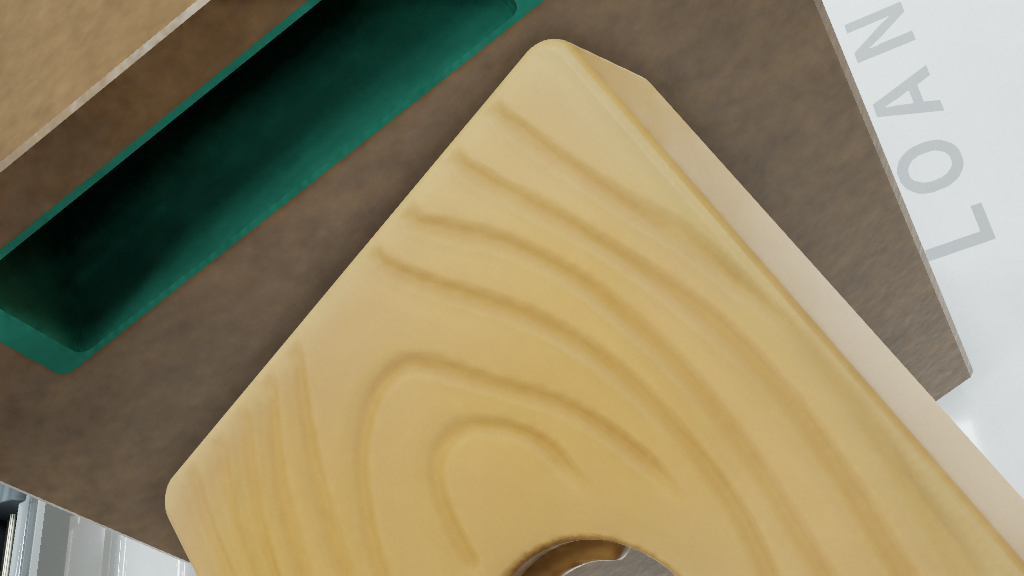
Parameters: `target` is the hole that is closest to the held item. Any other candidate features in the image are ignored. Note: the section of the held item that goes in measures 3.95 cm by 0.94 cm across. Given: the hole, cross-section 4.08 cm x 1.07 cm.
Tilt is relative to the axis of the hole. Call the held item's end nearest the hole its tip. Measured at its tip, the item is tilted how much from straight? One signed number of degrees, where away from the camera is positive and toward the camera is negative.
-12.8°

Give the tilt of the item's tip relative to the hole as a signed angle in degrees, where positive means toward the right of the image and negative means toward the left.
-6.8°

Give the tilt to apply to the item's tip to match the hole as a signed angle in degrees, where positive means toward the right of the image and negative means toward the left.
+6.8°

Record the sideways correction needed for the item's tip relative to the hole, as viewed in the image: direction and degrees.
Right, 6.8°

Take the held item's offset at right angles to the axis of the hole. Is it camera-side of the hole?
No.

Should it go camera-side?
Yes.

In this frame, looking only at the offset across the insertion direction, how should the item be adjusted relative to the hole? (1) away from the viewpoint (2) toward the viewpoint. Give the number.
2

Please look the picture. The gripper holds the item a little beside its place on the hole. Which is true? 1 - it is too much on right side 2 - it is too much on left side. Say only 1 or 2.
1

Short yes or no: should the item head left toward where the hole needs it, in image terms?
Yes

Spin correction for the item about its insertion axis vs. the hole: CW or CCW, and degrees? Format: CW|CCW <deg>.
CW 18.2

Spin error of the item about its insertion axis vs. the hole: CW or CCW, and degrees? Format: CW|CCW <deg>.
CCW 18.2
